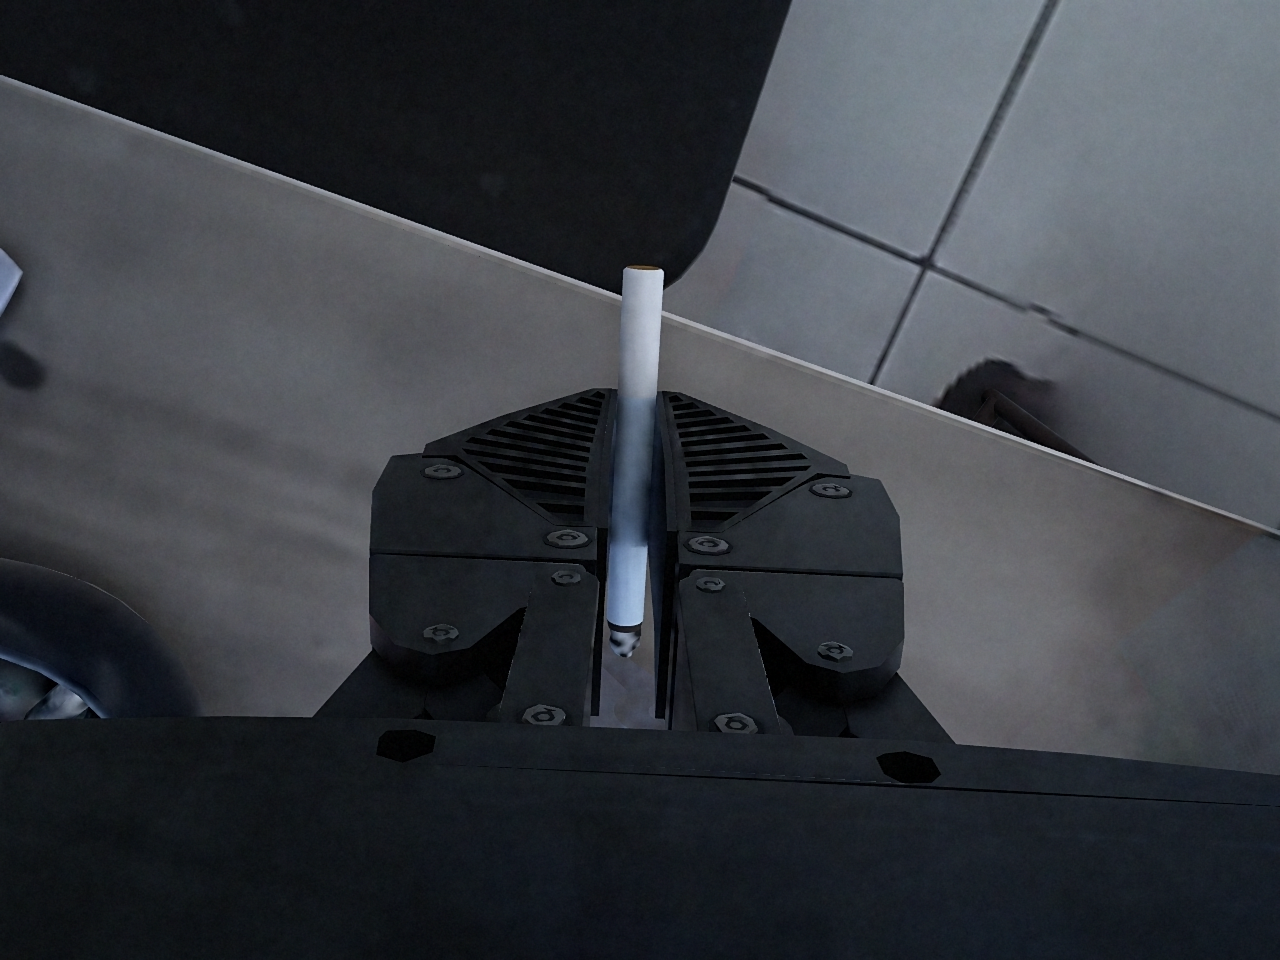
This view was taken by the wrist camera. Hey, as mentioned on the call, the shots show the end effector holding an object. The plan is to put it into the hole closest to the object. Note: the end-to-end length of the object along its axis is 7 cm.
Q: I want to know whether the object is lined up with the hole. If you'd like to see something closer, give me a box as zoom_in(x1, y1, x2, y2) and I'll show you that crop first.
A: zoom_in(460, 490, 780, 810)
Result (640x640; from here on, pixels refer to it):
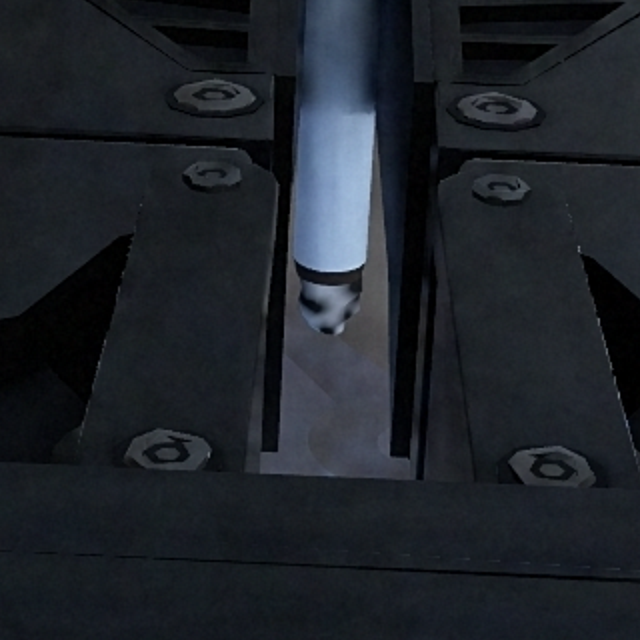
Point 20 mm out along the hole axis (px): (448, 236)
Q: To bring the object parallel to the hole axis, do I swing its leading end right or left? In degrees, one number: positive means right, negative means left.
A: 0
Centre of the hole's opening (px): (434, 443)
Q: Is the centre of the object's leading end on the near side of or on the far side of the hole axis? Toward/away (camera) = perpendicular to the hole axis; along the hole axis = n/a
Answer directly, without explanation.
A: Far side
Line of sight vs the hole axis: 64 degrees
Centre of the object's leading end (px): (325, 329)
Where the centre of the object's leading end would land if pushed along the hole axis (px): (321, 423)
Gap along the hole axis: 9 mm
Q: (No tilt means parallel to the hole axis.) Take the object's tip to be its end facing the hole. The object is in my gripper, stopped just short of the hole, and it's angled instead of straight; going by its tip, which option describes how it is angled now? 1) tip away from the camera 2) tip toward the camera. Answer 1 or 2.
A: 1
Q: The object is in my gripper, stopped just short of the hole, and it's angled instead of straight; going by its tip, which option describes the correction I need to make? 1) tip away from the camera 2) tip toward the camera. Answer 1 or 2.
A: 2
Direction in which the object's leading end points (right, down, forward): [-0.05, 0.95, 0.31]
